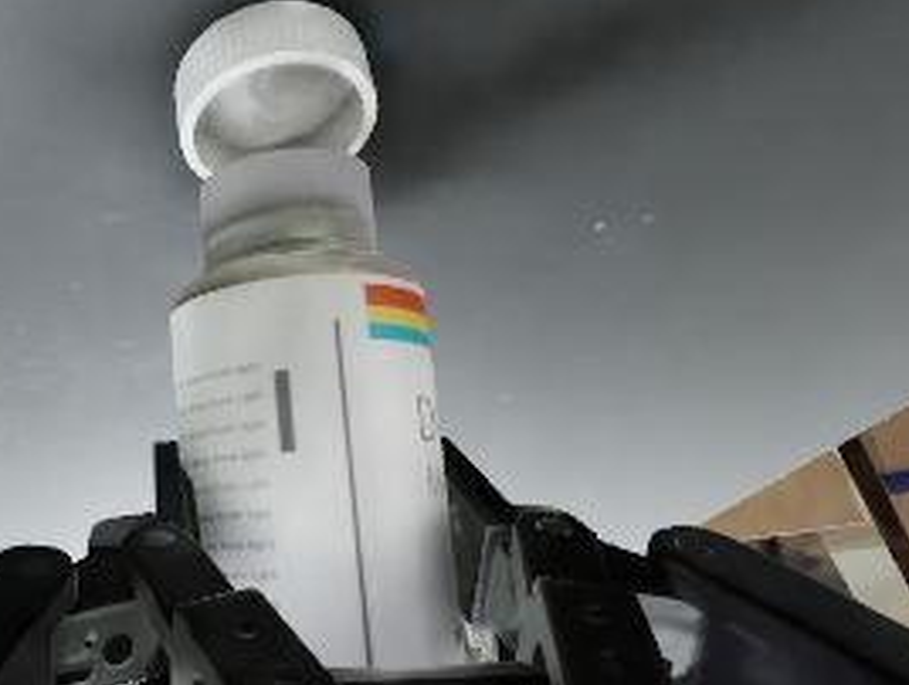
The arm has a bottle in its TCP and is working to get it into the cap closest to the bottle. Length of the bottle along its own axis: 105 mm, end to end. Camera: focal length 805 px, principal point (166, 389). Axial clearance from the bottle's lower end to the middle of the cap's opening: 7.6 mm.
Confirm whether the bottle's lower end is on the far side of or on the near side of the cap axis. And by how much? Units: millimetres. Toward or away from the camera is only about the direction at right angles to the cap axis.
Far side, 8 mm
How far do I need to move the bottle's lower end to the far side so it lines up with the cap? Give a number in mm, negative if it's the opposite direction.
-8
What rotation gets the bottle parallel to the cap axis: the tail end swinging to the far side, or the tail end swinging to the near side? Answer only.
Near side
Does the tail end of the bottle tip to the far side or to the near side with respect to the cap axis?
Far side
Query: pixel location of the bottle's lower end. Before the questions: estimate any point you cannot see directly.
(283, 186)
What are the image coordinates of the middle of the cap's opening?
(277, 130)
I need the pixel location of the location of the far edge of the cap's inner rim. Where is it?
(287, 184)
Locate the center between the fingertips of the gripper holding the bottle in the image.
(295, 474)
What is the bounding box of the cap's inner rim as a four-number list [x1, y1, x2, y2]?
[192, 62, 365, 187]
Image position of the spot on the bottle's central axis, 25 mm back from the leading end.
(293, 302)
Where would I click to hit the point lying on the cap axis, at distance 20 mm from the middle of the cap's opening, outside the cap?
(292, 210)
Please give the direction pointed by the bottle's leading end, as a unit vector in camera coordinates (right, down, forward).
[-0.06, -0.98, 0.16]
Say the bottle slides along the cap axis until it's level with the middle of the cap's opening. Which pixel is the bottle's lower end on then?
(278, 157)
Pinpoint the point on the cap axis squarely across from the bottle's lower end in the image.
(283, 160)
